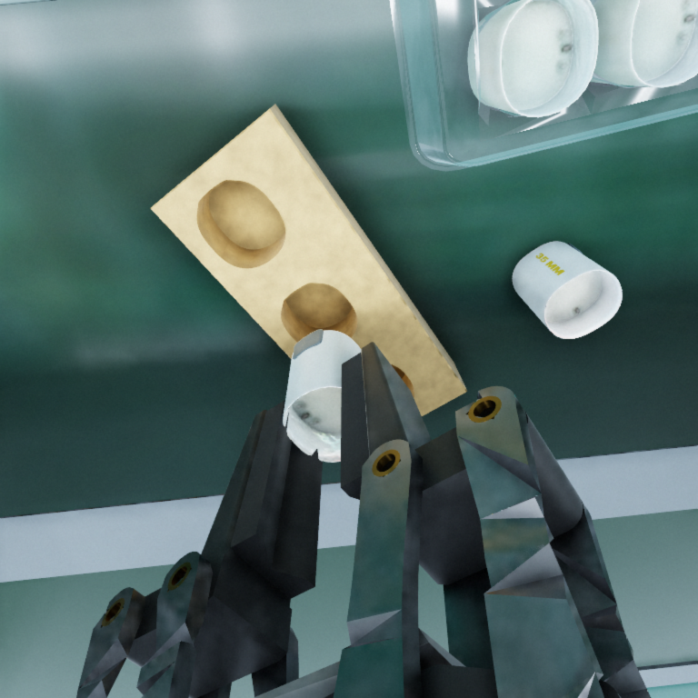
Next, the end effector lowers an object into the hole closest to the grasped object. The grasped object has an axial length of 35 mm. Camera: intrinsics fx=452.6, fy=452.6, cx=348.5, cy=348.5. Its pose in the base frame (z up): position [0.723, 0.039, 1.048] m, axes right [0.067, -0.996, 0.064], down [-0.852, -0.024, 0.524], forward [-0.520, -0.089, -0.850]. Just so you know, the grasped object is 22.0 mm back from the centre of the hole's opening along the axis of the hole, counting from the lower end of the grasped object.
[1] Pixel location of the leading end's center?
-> (330, 362)
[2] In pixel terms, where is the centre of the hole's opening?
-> (319, 318)
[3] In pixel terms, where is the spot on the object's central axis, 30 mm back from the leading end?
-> (331, 414)
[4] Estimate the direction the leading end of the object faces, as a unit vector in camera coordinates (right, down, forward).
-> [-0.05, -0.52, 0.86]
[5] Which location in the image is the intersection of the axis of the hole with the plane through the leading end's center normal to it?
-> (319, 347)
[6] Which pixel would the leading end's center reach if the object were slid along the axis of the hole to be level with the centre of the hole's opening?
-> (328, 333)
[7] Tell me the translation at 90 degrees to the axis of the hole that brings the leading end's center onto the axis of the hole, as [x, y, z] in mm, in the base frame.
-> [6.7, 4.1, 0.0]
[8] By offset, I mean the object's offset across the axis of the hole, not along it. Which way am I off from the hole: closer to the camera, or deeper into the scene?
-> Deeper into the scene.
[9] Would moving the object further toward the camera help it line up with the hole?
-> Yes
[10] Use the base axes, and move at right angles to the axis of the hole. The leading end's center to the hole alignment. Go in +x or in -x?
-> +x
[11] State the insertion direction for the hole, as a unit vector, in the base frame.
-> [0.00, 0.00, -1.00]
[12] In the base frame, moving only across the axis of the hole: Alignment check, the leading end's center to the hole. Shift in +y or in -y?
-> +y
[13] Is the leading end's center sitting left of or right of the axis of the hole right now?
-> Right
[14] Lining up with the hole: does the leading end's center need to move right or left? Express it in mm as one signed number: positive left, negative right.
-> 3.6
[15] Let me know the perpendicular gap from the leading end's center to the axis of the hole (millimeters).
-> 7.8 mm
